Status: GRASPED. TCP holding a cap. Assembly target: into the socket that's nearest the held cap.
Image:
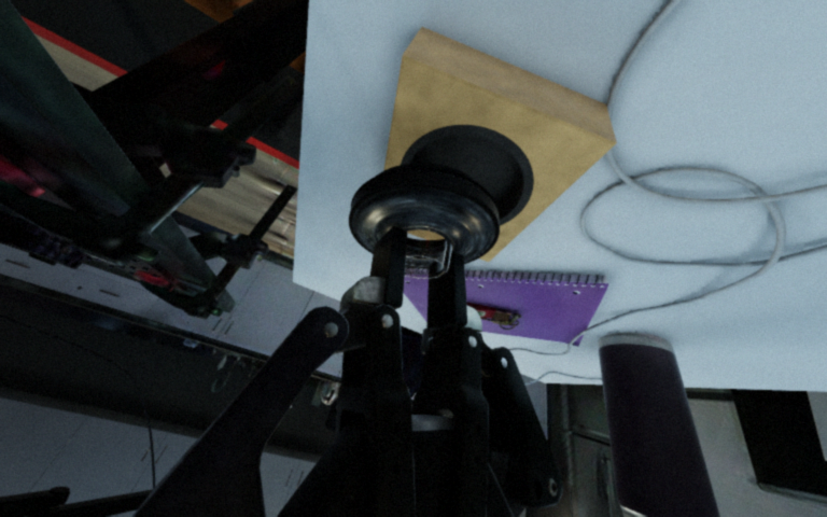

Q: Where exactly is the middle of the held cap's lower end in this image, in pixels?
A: (424, 213)
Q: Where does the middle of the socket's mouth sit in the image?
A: (461, 189)
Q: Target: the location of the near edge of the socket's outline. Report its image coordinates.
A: (479, 136)
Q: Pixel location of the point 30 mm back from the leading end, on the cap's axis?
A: (420, 261)
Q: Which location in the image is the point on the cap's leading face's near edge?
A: (433, 163)
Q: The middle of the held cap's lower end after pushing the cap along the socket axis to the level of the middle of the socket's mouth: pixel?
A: (439, 164)
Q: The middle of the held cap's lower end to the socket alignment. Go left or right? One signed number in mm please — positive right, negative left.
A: 18.0
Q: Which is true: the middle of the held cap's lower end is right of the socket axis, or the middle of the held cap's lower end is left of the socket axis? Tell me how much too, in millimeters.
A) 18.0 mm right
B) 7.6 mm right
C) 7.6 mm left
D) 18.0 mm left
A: D
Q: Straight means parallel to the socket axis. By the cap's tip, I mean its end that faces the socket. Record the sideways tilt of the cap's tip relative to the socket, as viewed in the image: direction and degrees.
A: Left, 10°
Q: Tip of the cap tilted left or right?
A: Left
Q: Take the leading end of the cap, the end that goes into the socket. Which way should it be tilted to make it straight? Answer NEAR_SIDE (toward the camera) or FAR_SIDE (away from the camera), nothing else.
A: FAR_SIDE
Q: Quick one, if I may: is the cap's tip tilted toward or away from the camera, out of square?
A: Toward
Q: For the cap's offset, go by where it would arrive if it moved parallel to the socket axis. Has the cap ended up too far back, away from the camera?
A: No
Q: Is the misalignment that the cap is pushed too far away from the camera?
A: No
